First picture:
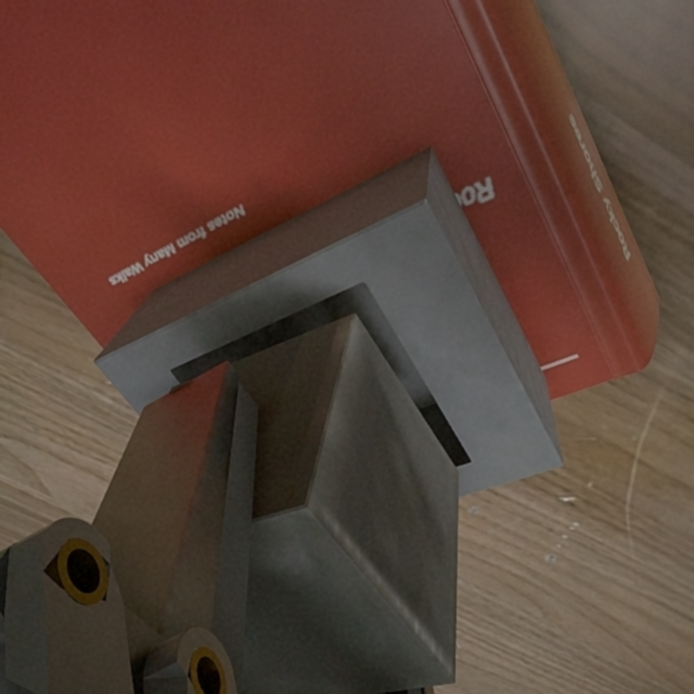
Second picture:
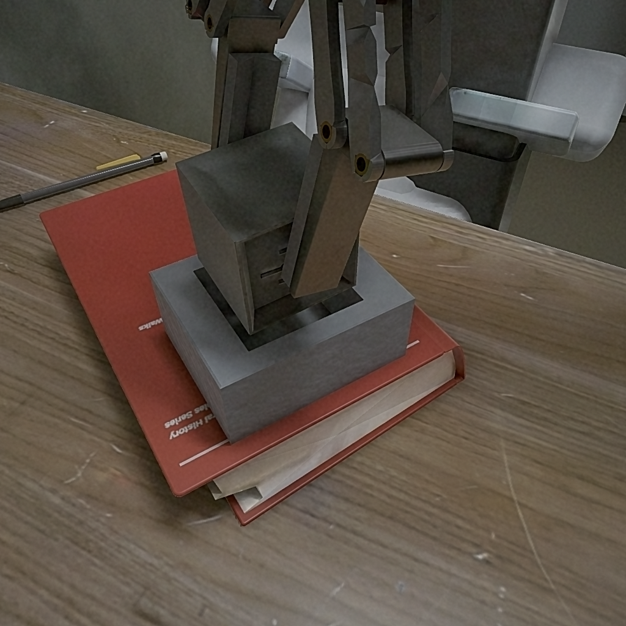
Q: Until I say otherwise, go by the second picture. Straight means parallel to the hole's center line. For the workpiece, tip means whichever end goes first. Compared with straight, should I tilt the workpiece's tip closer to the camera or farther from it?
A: Closer to the camera.
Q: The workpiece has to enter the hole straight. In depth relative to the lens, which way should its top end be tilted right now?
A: Away from the lens
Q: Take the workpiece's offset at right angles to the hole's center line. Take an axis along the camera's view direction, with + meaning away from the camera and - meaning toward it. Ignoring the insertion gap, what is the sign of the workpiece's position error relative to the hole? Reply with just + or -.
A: +
